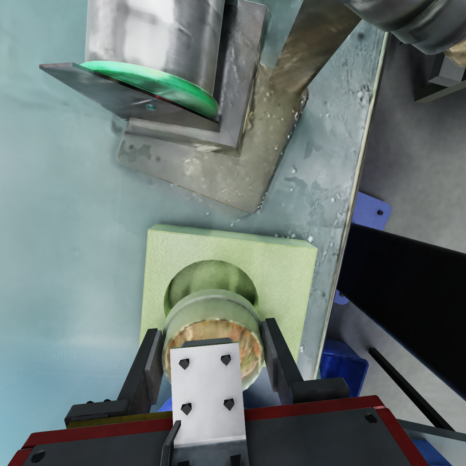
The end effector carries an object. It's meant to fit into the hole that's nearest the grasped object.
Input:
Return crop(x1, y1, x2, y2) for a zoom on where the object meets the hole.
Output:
crop(120, 200, 350, 430)
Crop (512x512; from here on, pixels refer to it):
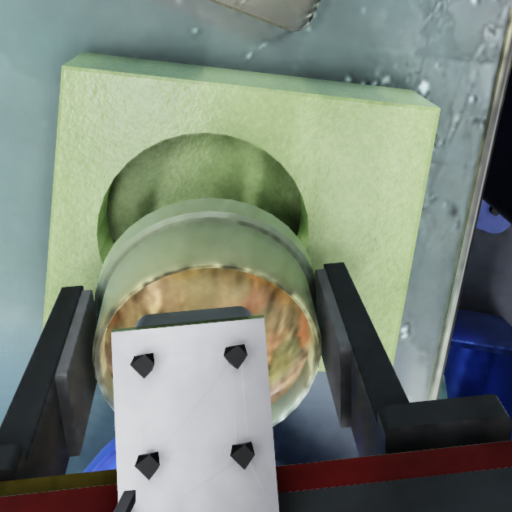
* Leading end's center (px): (207, 292)
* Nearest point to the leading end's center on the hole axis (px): (203, 247)
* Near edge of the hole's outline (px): (207, 132)
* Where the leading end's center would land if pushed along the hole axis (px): (208, 277)
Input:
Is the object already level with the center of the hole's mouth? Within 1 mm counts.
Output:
No
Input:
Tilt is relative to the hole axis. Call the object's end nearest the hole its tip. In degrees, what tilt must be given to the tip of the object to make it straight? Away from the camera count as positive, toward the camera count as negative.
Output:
+7°
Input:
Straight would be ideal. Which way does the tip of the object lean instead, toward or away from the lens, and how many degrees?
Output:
Toward the lens, 7°
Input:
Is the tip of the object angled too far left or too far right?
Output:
Too far left
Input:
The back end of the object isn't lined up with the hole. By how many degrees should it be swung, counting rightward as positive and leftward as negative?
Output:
-2°
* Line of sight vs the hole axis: 25 degrees
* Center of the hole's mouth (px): (203, 234)
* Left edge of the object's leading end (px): (97, 292)
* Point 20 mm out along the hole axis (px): (202, 262)
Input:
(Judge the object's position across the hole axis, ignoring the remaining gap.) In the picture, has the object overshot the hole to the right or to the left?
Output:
It has overshot to the right.
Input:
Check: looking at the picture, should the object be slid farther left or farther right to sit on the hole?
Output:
Farther left
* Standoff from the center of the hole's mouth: 9.6 mm
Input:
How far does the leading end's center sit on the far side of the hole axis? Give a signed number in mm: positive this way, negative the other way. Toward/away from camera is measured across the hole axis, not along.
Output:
16.5
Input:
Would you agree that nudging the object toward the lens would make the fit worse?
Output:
No
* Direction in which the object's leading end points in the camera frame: [-0.08, -0.30, 0.95]
